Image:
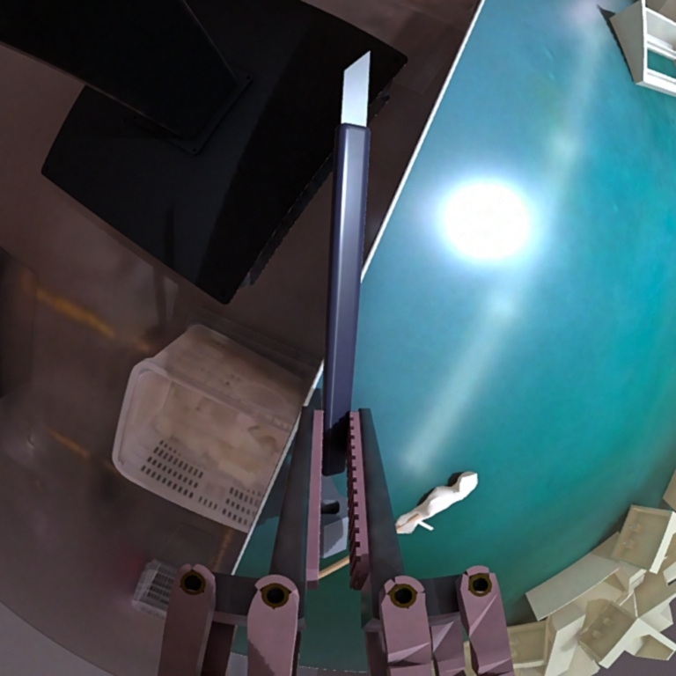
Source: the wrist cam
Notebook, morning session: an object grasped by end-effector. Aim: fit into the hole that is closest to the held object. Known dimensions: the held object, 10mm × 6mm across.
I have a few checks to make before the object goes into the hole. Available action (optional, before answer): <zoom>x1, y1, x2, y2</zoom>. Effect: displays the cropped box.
<zoom>240, 390, 390, 540</zoom>
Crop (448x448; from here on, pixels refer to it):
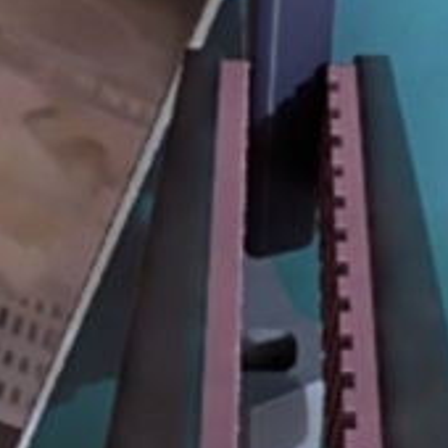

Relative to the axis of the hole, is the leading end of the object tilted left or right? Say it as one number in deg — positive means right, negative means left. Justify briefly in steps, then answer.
Leading end at x=275, y=246
30 mm back along its center line: x=287, y=53
If it were straight, that would be at x=282, y=49
The difference has a component of 5.3 px right
At about 8.59 px/mm, that's 5.3 / 8.59 = 0.6 mm
Its tail end leans asin(0.6 / 30) = 1° that way, so its leading end points left
=> -1

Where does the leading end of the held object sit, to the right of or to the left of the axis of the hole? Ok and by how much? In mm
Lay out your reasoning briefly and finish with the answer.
Leading end at x=275, y=246, hole at x=252, y=349
Gap along the axis ≈ 20.1 mm
Pushed straight in, it lands at x=271, y=351
Its miss has a component of 19.7 px right
Scale that way ≈ 7.06 px/mm
Offset = 19.7 / 7.06 = 2.8 mm
=> right, 2.8 mm

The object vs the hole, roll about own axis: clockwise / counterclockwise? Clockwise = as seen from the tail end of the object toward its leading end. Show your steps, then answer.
Across its leading end, its midline runs from x=240, y=254 to x=309, y=238
Matched to the hole, that would run from x=237, y=245 to x=312, y=247
So it's rolled about 22° counterclockwise
=> counterclockwise

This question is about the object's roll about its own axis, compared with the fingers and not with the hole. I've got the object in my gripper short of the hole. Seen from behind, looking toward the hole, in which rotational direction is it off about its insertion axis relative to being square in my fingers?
Counter-clockwise

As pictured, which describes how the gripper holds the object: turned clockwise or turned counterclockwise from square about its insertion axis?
It's held turned counterclockwise from square.

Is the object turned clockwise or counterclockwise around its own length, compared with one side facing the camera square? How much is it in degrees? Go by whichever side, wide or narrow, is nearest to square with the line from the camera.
counterclockwise, 24°
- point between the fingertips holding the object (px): x=283, y=127
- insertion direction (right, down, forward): [-0.03, 0.96, 0.29]
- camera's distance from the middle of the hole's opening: 15.0 cm
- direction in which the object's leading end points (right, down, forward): [-0.06, 0.95, 0.32]
